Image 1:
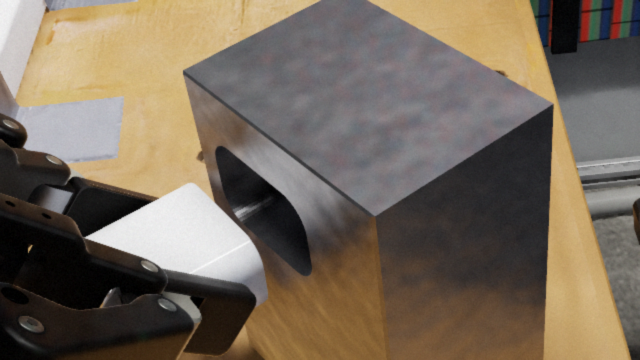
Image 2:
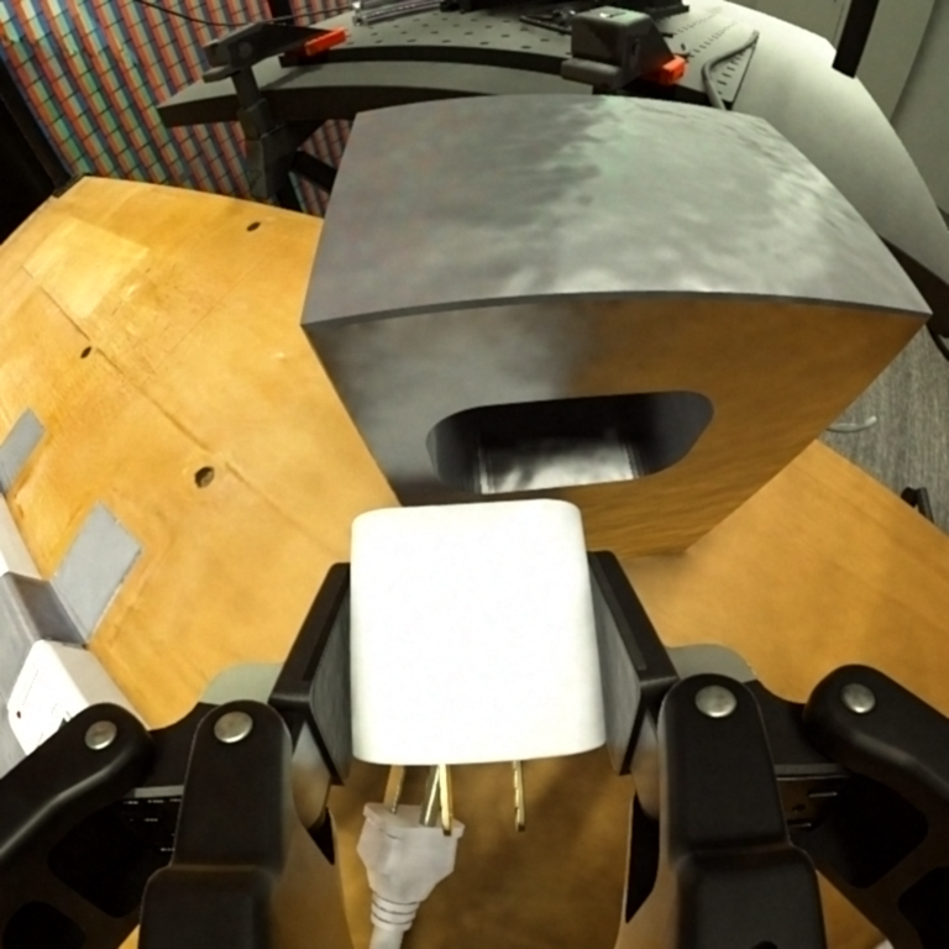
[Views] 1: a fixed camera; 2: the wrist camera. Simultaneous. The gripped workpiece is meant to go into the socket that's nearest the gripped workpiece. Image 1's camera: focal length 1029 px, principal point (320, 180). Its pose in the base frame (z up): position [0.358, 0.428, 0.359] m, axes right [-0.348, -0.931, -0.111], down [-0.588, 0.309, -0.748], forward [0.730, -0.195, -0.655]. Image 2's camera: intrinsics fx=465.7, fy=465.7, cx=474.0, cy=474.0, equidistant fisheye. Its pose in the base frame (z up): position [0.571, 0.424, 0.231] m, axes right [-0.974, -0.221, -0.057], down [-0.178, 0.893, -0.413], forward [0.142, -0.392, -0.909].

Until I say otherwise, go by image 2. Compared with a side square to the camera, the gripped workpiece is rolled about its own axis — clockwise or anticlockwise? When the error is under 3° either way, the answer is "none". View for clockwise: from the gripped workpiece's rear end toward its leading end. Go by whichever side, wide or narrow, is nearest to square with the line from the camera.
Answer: none
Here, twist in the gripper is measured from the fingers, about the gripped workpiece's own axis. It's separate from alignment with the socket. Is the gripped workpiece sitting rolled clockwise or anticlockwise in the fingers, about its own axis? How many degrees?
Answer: clockwise, 1°
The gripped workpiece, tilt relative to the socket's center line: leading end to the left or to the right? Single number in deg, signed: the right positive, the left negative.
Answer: 1
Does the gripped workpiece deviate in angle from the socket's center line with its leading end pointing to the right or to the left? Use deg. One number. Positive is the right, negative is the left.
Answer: 1
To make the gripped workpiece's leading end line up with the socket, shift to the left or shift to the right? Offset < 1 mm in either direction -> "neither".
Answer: right
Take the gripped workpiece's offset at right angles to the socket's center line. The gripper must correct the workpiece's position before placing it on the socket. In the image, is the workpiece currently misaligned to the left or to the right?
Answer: To the left
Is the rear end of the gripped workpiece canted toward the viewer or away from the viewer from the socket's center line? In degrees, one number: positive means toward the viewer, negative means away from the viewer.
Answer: 1
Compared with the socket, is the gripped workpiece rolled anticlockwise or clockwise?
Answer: clockwise
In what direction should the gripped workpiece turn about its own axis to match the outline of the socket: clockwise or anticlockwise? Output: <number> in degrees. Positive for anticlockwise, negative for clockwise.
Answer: 3
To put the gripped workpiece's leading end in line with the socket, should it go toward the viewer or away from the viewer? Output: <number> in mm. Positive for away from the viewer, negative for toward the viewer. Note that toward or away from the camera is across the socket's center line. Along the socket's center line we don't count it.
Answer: -21.0
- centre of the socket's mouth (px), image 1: (262, 210)
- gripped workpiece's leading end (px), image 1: (227, 240)
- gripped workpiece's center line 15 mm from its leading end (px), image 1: (185, 264)
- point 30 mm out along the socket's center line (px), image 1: (170, 264)
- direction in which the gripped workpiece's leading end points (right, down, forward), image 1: [0.80, -0.45, 0.40]
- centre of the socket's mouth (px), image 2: (572, 449)
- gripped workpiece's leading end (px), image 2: (467, 529)
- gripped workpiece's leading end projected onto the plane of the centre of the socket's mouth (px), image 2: (465, 510)
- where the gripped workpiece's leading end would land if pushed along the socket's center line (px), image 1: (238, 234)
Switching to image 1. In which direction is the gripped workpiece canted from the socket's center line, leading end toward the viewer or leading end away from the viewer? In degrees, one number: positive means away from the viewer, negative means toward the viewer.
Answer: 0
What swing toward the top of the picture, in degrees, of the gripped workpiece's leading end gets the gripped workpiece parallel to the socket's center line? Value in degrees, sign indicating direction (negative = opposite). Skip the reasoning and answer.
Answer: 1
